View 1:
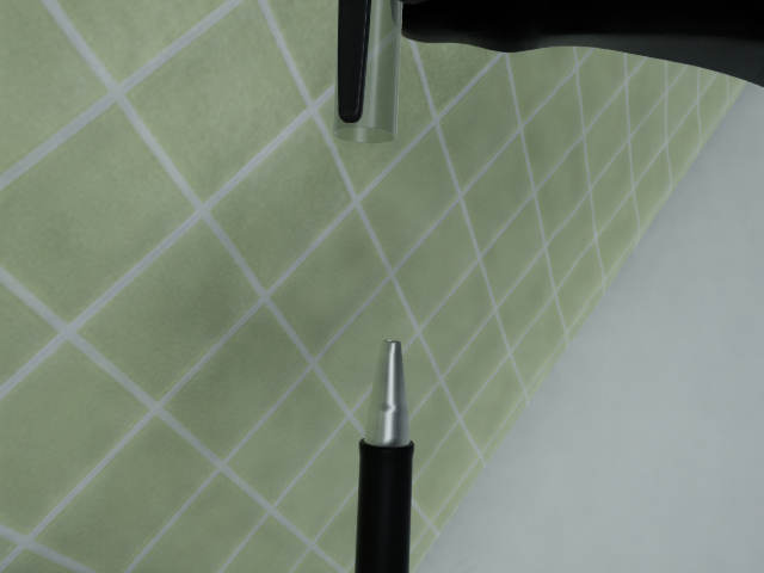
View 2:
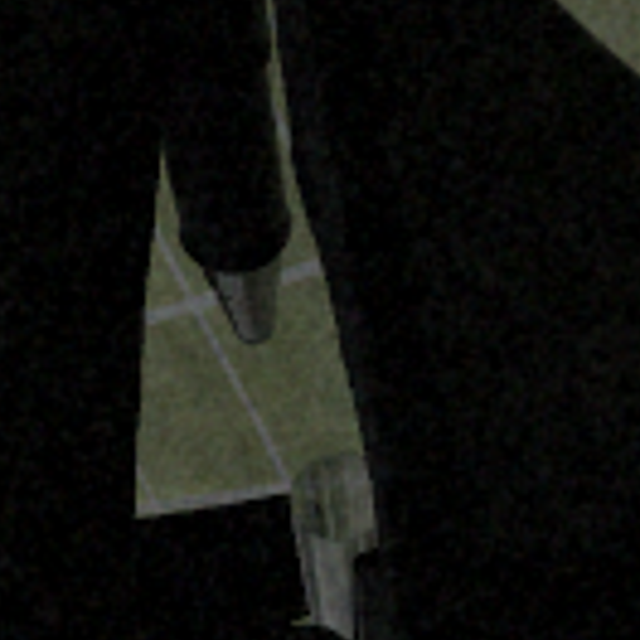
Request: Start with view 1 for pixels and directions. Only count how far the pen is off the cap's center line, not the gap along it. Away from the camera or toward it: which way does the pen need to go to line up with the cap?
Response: toward

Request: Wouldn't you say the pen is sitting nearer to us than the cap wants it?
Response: No

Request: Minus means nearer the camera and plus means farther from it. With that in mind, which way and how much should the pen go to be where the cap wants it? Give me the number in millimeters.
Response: -1.1 mm

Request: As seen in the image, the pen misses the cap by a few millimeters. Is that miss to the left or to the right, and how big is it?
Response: To the right, 5.4 mm
